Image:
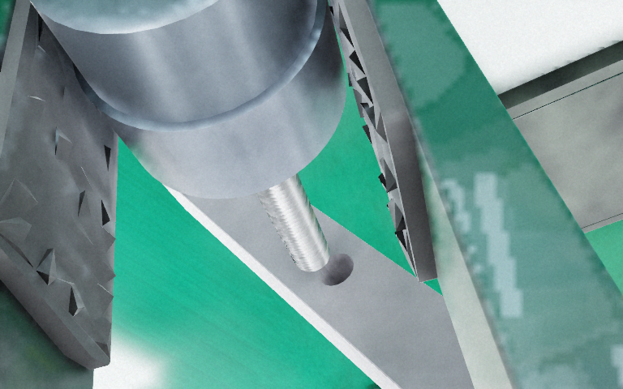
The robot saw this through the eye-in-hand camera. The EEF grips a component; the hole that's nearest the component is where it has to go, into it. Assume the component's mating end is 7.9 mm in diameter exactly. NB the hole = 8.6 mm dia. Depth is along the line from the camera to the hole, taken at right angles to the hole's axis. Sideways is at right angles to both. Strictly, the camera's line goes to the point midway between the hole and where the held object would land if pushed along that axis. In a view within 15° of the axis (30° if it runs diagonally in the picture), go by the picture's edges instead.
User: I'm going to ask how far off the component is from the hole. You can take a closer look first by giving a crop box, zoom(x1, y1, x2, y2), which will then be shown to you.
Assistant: zoom(190, 150, 380, 340)
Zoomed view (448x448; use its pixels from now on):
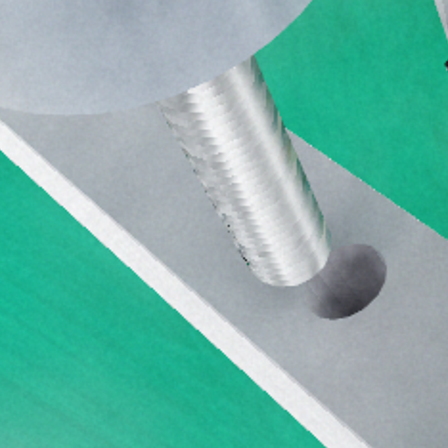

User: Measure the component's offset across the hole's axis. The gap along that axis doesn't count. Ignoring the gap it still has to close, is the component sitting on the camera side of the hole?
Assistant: Yes

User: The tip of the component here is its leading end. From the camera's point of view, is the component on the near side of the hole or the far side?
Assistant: The near side.

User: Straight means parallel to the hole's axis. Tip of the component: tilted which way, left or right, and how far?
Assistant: 5° to the left

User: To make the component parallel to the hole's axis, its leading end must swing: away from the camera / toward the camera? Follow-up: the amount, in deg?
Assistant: toward, 22°

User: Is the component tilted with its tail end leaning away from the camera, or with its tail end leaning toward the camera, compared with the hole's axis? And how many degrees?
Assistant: toward, 22°
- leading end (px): x=287, y=244
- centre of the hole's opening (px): x=345, y=281
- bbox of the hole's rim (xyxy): [303, 244, 386, 318]
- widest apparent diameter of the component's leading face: 90 px
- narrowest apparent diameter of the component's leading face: 81 px
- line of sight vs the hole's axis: 44°
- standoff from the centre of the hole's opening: 11.5 mm
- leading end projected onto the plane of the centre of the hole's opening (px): x=341, y=314
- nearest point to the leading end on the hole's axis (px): x=291, y=210
